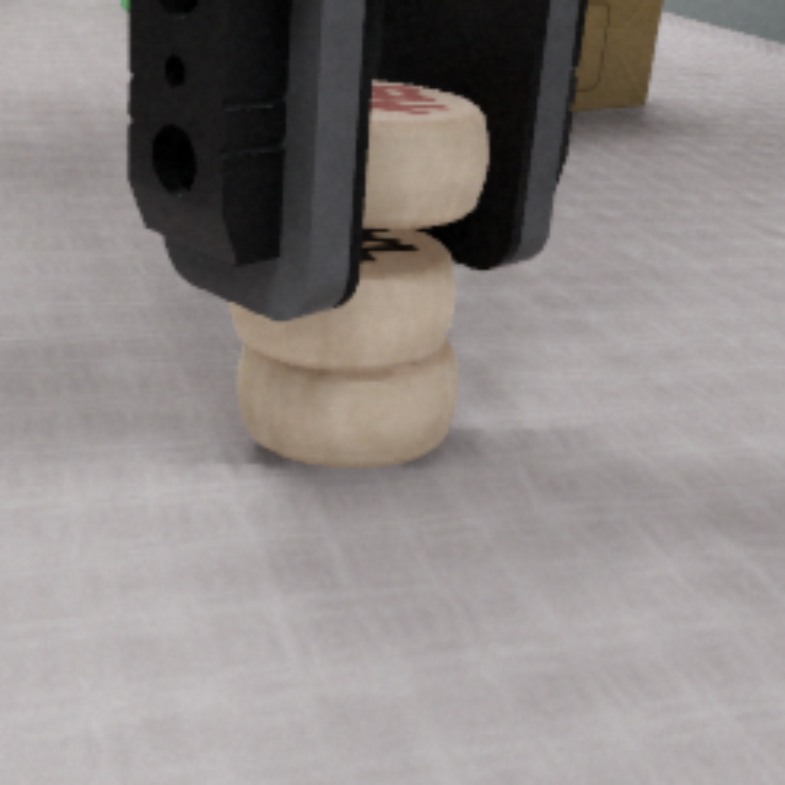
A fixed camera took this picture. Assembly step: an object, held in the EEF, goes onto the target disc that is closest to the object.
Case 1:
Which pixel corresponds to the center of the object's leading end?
(366, 200)
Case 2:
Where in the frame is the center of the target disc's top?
(345, 242)
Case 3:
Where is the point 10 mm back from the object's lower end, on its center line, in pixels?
(373, 106)
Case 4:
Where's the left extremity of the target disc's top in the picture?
(237, 235)
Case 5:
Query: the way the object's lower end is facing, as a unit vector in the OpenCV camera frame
[-0.09, 0.94, 0.34]
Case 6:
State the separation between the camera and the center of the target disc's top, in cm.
14.5 cm
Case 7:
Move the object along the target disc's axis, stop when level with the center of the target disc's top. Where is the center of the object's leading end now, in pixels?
(363, 247)
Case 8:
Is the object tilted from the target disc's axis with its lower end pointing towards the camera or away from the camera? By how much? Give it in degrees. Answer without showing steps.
away, 1°
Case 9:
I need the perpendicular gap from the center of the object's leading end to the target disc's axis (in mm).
2.5 mm
